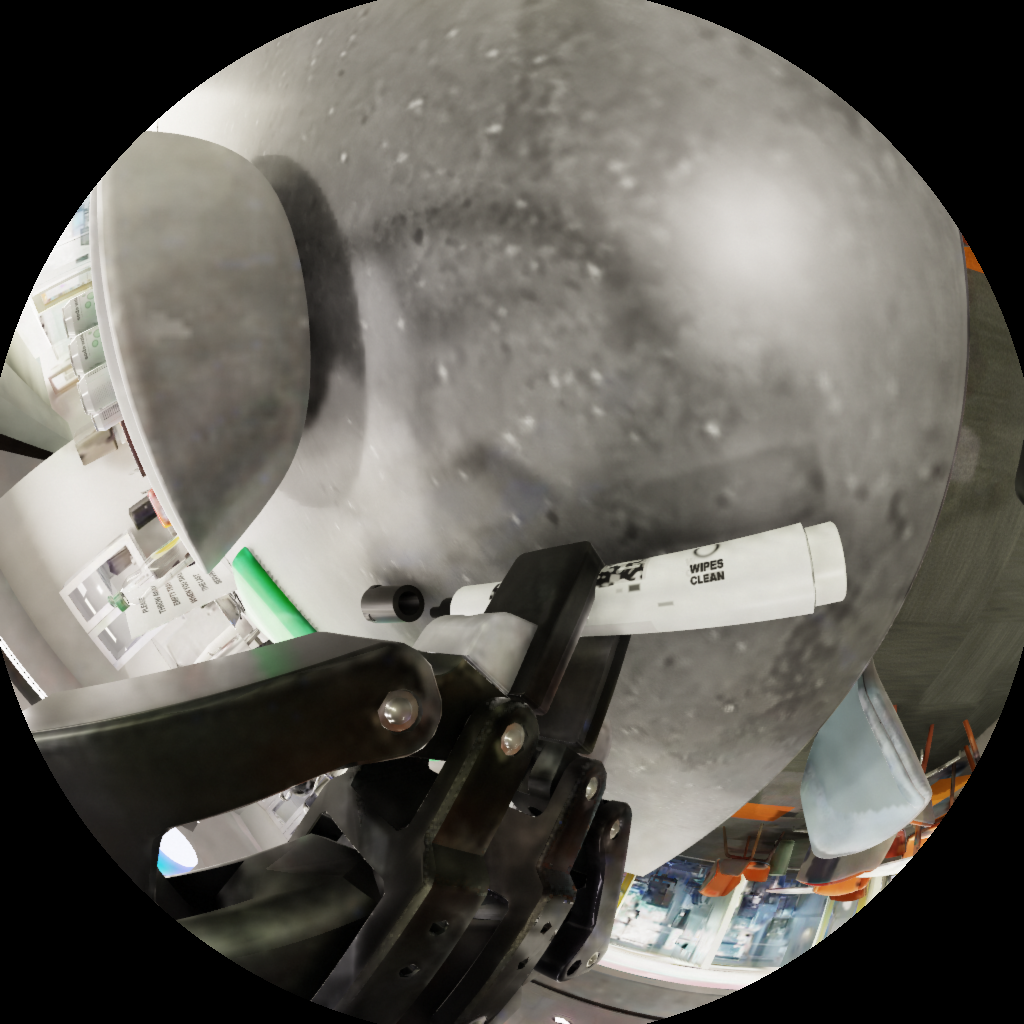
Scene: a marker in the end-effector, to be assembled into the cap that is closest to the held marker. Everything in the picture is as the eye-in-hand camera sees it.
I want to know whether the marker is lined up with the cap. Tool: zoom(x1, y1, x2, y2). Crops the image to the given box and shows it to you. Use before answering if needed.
zoom(320, 530, 490, 700)
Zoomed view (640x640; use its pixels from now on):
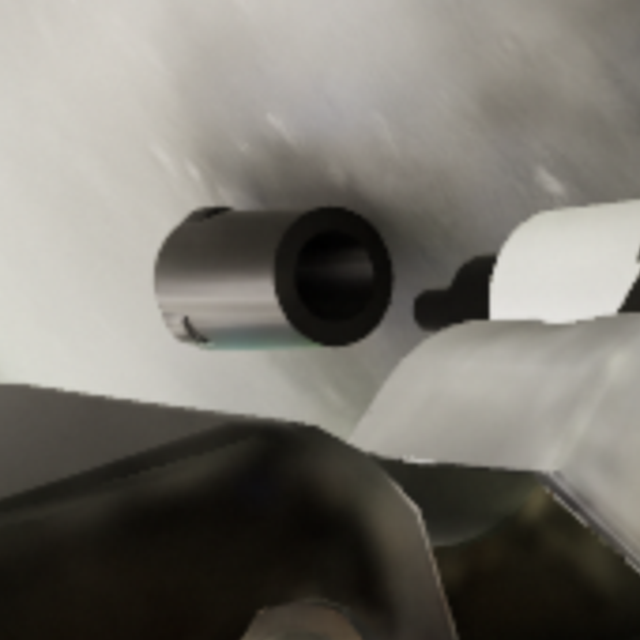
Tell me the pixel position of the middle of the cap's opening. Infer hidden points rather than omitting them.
(334, 276)
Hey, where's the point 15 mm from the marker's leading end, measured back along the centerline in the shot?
(520, 308)
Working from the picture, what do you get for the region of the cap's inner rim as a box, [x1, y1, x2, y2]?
[294, 230, 373, 322]
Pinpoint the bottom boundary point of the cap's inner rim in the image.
(337, 323)
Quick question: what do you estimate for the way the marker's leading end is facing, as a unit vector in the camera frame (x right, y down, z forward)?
[-0.73, 0.22, 0.64]
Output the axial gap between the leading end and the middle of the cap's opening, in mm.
29.9
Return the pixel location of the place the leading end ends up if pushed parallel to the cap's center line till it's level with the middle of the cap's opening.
(267, 312)
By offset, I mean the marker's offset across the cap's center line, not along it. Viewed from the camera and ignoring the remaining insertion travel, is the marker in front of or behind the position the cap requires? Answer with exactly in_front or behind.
in_front
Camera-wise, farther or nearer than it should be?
Nearer
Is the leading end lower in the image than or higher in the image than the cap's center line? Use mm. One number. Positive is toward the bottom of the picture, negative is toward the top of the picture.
3.8
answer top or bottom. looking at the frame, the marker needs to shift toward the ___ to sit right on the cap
top
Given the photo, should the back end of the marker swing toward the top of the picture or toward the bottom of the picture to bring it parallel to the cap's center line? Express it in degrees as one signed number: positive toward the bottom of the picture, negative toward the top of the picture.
0
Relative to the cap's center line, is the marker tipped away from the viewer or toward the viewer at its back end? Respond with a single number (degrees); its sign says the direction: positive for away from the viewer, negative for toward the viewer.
1
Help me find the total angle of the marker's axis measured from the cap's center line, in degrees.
1
